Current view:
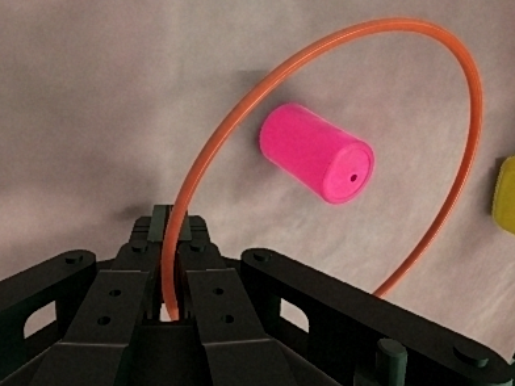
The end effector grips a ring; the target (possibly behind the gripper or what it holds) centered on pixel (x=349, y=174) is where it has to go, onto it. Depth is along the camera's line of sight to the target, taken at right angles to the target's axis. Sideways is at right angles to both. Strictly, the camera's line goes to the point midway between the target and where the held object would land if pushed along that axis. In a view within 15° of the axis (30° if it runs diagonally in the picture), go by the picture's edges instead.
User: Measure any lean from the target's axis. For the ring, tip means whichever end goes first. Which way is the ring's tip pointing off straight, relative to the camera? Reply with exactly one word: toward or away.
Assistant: toward
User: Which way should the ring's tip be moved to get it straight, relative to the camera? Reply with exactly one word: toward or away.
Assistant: away
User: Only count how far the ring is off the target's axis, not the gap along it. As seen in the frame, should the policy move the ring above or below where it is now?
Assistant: Above
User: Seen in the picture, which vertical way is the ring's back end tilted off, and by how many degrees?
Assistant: Down, 3°
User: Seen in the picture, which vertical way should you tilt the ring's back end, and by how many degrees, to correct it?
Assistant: Up, 3°
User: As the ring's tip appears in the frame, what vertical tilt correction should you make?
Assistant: Tip tilted down
